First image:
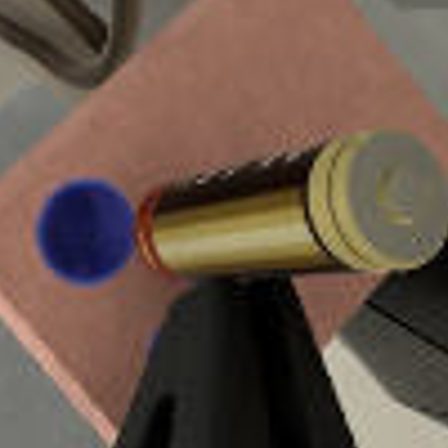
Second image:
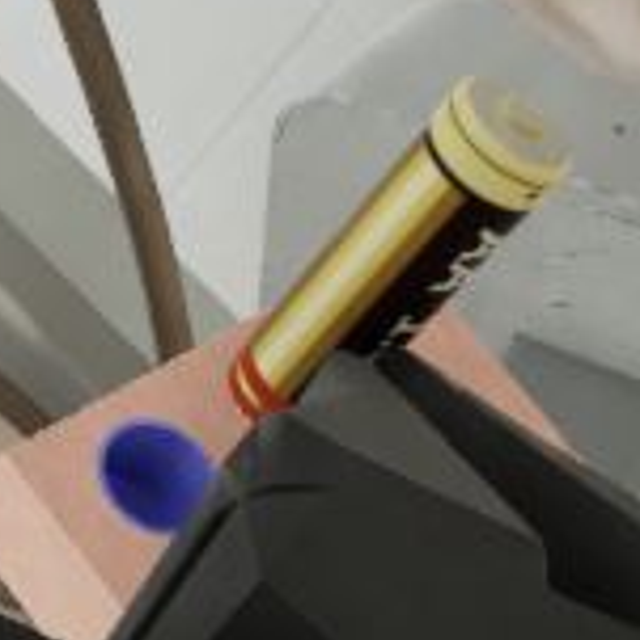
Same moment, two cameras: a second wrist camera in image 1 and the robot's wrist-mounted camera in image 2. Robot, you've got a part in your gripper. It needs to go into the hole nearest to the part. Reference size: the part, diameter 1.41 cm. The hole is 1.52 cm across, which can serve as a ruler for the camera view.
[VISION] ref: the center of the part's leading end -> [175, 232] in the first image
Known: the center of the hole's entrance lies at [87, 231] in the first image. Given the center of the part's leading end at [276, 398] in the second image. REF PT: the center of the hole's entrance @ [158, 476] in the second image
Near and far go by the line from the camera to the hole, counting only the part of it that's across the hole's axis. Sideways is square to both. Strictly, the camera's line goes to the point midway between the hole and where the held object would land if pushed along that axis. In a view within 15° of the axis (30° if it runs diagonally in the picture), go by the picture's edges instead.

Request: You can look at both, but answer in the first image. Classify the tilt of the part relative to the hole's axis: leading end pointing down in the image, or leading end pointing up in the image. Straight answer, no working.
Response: down
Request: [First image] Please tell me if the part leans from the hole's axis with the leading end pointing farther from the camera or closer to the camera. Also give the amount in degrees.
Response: 2° closer
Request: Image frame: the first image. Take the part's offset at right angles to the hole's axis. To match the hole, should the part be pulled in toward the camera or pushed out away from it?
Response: Pulled in
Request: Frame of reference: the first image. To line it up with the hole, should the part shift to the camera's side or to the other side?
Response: the camera's side
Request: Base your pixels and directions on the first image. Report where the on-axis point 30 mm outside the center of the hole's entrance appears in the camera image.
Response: [162, 240]
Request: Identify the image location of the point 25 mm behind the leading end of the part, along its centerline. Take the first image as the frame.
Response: [271, 216]
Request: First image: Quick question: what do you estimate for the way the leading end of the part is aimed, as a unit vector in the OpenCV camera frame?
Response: [-0.39, 0.28, 0.88]
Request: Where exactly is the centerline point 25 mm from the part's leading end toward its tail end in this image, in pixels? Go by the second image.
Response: [391, 267]
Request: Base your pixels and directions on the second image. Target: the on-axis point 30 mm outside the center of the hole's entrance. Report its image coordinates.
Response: [265, 358]
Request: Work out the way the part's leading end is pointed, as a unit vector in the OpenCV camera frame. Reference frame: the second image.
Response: [-0.53, 0.65, 0.55]
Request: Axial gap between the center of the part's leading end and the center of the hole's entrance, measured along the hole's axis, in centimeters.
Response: 2.20 cm
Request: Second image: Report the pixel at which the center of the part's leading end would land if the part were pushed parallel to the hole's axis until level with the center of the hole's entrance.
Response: [198, 480]
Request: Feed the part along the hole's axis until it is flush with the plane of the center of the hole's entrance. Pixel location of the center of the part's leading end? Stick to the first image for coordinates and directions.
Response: [119, 226]
